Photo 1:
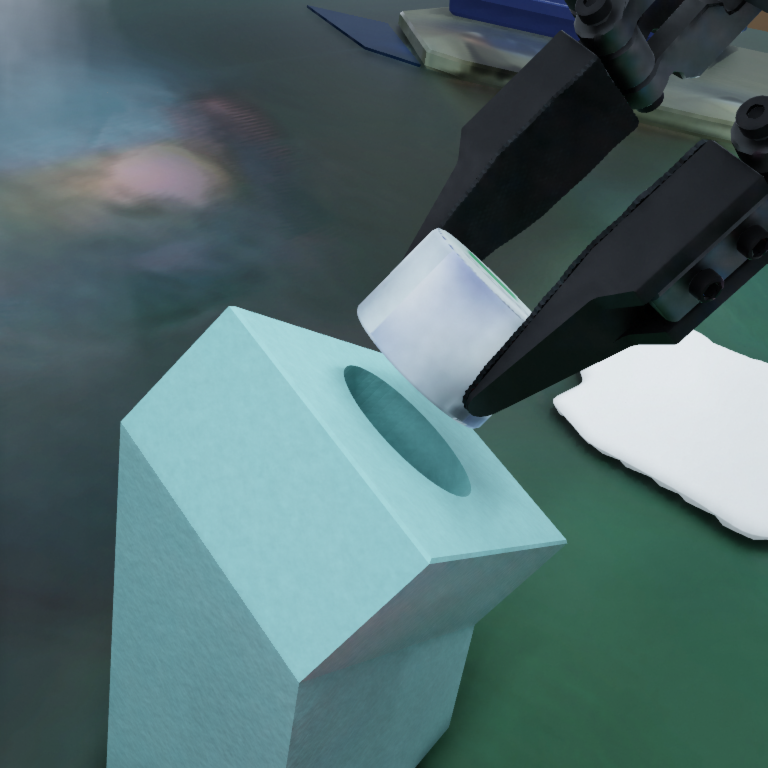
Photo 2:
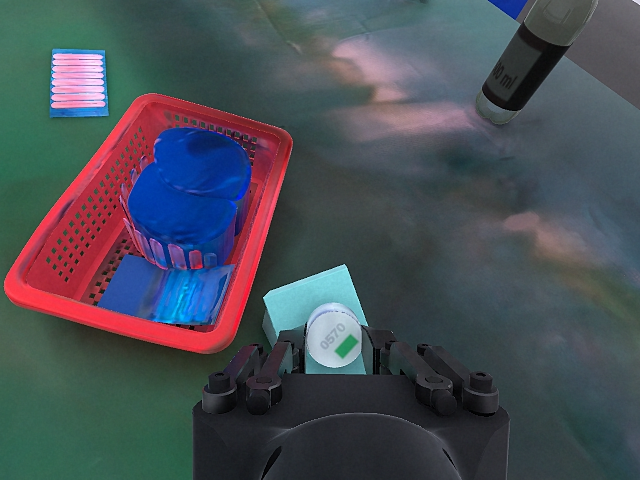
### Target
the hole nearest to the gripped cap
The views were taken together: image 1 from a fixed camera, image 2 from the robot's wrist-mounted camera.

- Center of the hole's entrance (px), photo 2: [328, 338]
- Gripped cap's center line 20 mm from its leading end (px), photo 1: [493, 292]
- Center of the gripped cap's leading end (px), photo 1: [417, 367]
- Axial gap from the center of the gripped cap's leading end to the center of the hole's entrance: 11 mm
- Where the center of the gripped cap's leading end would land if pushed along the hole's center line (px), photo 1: [377, 407]
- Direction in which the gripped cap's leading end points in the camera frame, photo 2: [0.00, -0.02, 1.00]

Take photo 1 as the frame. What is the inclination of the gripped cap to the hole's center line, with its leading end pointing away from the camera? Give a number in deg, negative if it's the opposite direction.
-1.1

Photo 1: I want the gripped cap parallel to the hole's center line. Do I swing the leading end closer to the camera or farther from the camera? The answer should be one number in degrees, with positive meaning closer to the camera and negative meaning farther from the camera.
-1.1
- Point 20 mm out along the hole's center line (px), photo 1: [481, 359]
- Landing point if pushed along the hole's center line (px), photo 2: [332, 324]
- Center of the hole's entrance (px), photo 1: [408, 429]
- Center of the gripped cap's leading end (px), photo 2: [332, 329]
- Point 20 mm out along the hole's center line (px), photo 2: [328, 347]
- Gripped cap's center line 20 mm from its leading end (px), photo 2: [334, 338]
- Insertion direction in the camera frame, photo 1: [-0.69, 0.68, 0.24]
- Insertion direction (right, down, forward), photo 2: [0.01, -0.01, 1.00]

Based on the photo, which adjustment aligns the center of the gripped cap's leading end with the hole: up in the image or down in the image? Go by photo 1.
Down

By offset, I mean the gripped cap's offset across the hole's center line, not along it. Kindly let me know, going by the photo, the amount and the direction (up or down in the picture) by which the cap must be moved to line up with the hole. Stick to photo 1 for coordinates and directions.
Down, 7 mm

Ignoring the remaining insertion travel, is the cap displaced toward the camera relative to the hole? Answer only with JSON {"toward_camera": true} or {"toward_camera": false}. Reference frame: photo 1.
{"toward_camera": true}

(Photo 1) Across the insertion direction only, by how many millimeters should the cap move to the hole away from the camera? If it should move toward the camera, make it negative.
+5 mm
